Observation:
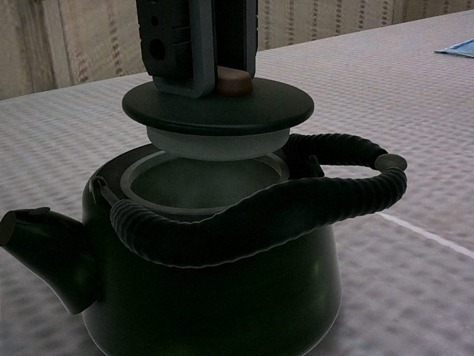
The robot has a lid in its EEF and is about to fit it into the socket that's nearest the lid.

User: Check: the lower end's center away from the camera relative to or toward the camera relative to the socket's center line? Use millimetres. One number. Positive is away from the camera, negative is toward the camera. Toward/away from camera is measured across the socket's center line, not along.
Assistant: -4.0

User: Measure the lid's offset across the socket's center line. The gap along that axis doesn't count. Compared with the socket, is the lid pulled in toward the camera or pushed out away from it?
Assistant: Pulled in

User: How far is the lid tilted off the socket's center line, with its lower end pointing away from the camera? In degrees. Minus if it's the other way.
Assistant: 1

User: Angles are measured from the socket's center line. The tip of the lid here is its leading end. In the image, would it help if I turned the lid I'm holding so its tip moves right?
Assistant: Yes

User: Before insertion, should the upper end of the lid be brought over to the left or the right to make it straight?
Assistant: left

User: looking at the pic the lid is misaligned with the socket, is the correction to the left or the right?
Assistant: to the left

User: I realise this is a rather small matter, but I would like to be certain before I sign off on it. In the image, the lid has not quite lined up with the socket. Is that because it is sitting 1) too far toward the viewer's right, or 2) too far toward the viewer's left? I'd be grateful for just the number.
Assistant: 1
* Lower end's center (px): (218, 134)
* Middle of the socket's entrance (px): (205, 172)
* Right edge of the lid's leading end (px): (288, 134)
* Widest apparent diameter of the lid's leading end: 142 px
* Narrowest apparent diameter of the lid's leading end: 49 px
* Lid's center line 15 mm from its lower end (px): (219, 90)
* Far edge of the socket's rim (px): (204, 145)
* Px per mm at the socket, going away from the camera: 1.1
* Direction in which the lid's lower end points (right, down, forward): [-0.03, 0.91, 0.42]

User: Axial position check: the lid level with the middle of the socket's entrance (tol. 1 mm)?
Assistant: No
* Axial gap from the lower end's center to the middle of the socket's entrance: 15.1 mm
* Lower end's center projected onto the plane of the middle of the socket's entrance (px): (220, 175)
